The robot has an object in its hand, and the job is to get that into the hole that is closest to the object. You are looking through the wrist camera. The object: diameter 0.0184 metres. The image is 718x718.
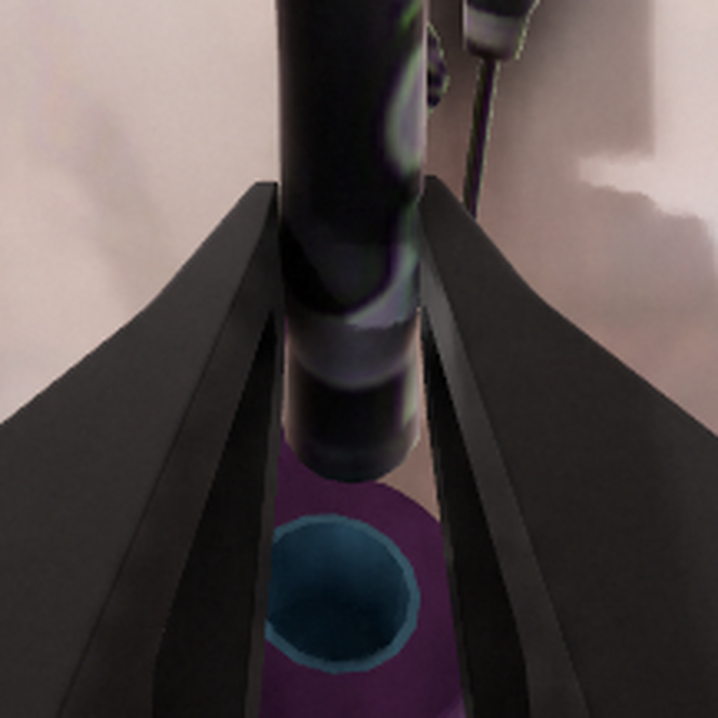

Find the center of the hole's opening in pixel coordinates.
(333, 586)
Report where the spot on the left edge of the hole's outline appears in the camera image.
(258, 571)
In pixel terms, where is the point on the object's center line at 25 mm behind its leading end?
(351, 288)
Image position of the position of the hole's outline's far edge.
(342, 523)
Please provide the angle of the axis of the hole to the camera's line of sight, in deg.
43.3 degrees
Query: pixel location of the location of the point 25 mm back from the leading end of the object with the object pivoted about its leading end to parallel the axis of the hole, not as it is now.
(375, 252)
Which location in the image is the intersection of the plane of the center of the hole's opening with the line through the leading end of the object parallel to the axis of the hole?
(337, 528)
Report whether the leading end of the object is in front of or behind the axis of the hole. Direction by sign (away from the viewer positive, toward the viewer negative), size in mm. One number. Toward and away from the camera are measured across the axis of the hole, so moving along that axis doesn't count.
8.9
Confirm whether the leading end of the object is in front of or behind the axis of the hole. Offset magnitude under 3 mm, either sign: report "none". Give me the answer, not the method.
Behind
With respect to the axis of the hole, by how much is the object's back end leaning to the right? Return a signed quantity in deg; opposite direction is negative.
-5.1
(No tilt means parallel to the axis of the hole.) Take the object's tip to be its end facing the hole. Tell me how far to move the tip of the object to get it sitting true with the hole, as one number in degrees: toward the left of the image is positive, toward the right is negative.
5.1°
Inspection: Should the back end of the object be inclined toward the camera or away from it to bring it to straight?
The back end should be inclined 16.7° away from the camera.
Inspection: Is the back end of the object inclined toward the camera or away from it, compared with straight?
The back end is inclined 16.7° toward the camera.
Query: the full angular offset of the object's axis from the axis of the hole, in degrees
17.4 degrees
